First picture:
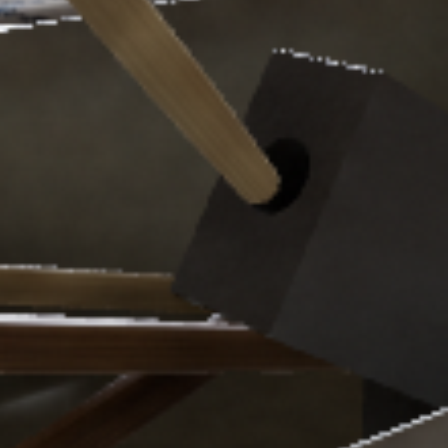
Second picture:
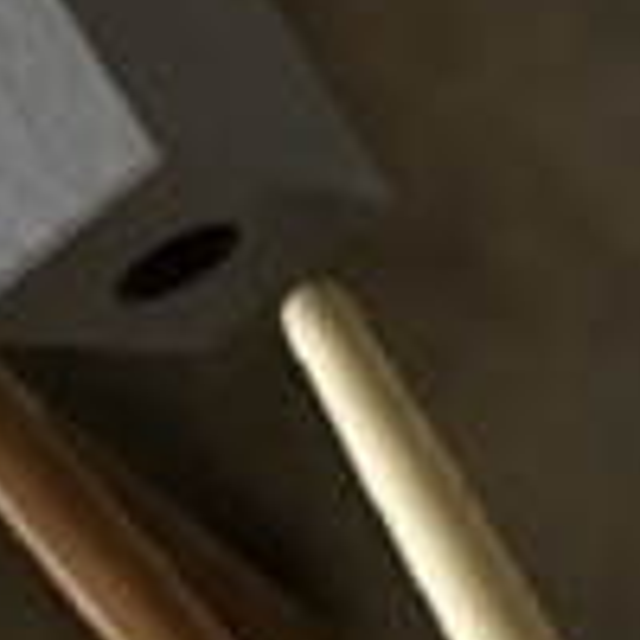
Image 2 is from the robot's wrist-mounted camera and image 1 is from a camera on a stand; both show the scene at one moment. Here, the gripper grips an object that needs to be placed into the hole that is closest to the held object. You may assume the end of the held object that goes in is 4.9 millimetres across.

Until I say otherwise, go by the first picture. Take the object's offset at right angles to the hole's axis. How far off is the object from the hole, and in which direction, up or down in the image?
2 mm down

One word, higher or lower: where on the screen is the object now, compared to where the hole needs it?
lower

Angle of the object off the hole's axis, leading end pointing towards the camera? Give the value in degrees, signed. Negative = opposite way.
-2.6

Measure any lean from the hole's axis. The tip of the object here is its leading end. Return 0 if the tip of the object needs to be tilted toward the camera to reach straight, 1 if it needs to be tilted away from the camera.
0

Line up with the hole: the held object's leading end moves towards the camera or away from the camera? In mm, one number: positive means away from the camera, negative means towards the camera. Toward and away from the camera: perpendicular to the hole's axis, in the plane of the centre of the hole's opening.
5
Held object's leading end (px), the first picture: [264, 190]
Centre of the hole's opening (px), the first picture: [278, 175]
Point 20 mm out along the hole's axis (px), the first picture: [127, 96]
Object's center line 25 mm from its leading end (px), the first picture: [118, 12]
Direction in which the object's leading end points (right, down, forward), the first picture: [0.46, 0.57, 0.68]
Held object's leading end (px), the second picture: [309, 299]
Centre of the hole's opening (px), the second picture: [177, 263]
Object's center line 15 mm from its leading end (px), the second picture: [435, 519]
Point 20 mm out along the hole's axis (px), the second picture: [383, 583]
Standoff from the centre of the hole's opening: 5 mm
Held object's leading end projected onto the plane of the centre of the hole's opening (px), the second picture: [258, 219]
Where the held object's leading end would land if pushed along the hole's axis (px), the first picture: [299, 208]
